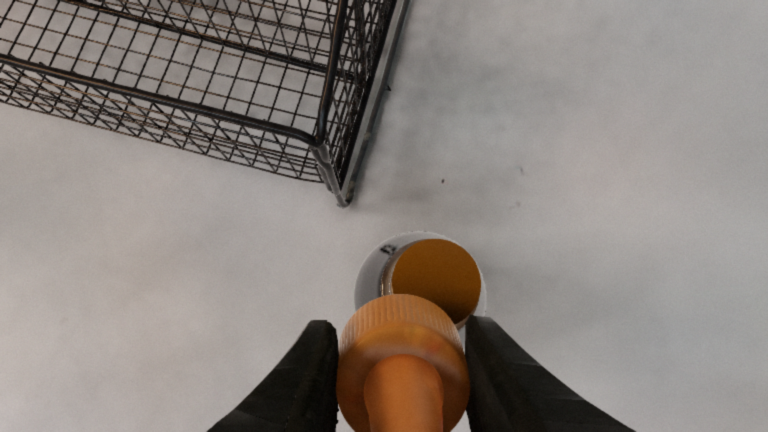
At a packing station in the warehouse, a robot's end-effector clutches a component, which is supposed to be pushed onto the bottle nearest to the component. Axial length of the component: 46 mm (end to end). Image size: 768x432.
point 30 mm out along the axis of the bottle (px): [450, 271]
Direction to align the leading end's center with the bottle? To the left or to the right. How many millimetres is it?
11 mm right
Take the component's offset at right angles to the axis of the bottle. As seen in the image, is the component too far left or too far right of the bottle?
Too far left
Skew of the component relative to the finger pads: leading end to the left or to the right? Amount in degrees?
0°
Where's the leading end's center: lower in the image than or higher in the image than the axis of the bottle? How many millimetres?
19 mm lower
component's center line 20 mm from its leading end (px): [403, 390]
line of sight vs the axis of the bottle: 8°
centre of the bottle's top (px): [436, 282]
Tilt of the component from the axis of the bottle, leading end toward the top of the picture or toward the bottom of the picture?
up
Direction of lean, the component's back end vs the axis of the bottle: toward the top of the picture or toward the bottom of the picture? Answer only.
down
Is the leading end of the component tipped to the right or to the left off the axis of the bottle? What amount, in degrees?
0°
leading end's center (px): [399, 352]
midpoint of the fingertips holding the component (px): [401, 351]
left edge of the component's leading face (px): [338, 352]
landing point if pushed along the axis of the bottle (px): [398, 350]
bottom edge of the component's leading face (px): [399, 409]
